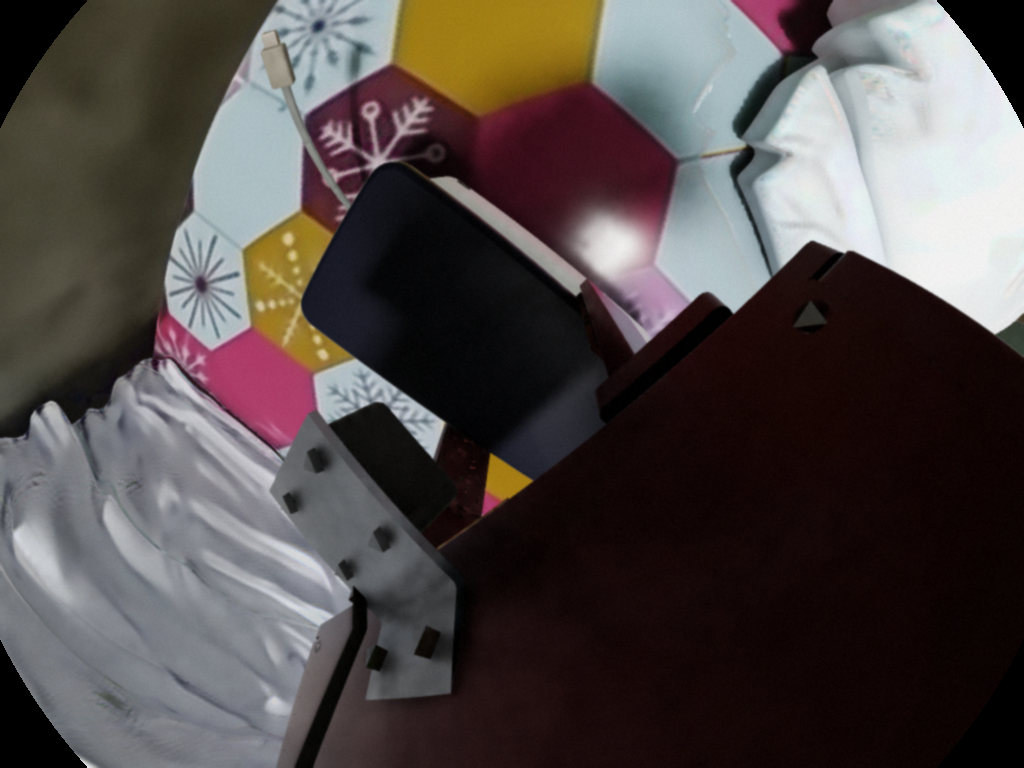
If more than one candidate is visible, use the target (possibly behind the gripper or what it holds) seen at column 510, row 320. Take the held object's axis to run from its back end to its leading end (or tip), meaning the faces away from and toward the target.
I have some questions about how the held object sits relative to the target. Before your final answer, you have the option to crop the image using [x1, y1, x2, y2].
[240, 160, 780, 700]
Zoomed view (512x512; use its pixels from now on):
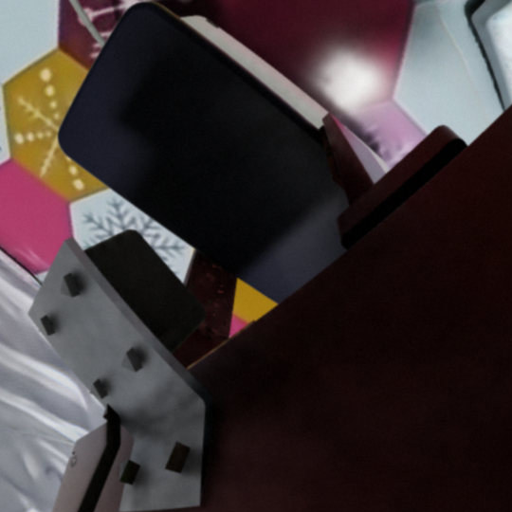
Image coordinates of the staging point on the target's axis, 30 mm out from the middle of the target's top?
(248, 179)
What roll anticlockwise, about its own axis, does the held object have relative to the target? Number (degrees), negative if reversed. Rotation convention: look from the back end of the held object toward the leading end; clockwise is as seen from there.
-2
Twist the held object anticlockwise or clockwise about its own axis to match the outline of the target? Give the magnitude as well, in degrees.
2 degrees anticlockwise
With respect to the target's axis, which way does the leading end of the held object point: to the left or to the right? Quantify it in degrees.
2 degrees left
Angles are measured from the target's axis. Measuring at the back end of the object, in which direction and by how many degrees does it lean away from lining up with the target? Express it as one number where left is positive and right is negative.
-2°
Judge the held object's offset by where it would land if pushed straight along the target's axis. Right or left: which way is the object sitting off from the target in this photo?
left
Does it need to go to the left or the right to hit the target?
right
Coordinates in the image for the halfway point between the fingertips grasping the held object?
(274, 205)
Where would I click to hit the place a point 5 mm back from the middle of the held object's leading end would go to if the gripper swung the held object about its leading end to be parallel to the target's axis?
(242, 188)
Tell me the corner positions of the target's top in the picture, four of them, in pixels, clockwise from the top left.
(178, 17), (398, 191), (317, 263), (115, 119)
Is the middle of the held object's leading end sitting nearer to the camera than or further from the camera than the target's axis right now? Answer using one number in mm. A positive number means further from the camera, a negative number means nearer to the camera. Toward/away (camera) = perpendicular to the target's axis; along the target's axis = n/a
-3.0
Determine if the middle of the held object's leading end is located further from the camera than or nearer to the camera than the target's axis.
nearer
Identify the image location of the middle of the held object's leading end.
(244, 182)
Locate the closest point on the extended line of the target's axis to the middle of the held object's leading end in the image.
(245, 190)
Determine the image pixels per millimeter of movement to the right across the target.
2.0
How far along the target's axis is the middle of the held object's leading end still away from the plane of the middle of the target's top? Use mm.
40.0 mm
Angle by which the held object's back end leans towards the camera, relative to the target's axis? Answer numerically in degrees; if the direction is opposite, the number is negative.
1
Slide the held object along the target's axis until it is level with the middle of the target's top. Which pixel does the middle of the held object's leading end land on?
(255, 146)
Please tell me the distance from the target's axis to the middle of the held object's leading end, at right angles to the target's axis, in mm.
3.2
